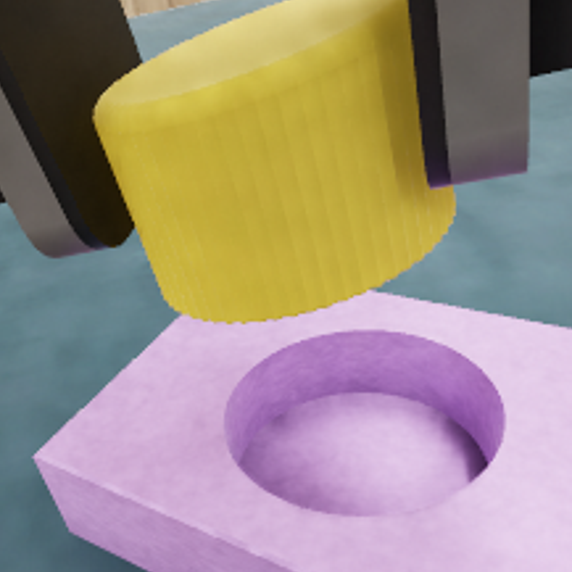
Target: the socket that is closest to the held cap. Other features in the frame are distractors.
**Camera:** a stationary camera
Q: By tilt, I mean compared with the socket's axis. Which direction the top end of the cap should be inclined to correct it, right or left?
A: It should be inclined to the right.

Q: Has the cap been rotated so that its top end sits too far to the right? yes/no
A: no

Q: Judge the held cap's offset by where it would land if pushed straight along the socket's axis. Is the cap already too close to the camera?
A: No

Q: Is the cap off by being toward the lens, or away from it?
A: Away from the lens, 2 mm.

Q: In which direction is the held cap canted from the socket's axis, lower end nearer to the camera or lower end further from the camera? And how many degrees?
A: Nearer, 4°

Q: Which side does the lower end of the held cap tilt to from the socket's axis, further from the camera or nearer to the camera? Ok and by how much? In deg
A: Nearer, 4°

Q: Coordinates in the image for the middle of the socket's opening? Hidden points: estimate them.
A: (357, 410)

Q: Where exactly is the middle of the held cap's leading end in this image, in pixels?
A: (299, 242)

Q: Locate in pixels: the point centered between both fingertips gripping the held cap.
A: (257, 104)

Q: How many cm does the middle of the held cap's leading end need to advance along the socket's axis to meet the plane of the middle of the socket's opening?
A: 2.1 cm

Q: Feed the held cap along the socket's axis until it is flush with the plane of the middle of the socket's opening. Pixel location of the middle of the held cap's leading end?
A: (311, 402)

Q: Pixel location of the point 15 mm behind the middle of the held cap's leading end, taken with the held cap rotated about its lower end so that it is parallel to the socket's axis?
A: (288, 81)
